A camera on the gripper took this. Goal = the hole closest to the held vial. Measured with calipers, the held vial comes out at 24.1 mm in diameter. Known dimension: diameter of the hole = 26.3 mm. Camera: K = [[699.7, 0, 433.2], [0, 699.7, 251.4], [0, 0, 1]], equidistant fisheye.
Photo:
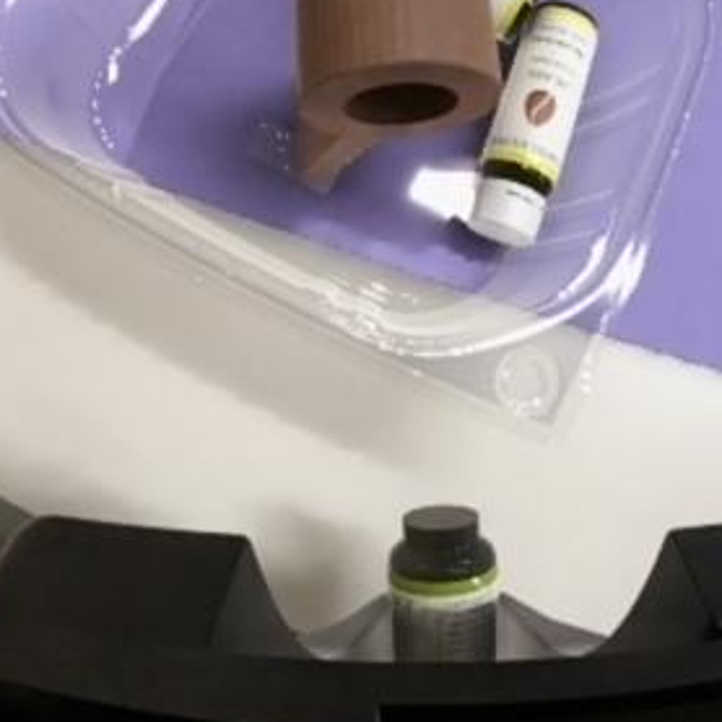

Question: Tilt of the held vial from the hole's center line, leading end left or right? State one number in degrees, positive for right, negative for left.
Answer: 3

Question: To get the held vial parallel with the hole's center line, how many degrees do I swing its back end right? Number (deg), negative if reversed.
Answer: 3

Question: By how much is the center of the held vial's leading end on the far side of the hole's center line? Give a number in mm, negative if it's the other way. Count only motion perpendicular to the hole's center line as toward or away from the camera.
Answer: -0.3

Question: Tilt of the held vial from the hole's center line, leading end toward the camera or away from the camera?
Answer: Toward

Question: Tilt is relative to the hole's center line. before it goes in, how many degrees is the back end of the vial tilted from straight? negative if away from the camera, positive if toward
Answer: -6°
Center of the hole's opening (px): (401, 105)
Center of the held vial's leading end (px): (440, 516)
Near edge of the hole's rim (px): (399, 83)
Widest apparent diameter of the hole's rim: 117 px
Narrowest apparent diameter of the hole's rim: 41 px
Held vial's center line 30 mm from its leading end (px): (444, 638)
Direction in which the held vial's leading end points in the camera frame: [-0.03, -1.00, 0.05]
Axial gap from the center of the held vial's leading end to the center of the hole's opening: 90.2 mm
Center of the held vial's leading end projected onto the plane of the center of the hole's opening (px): (402, 104)
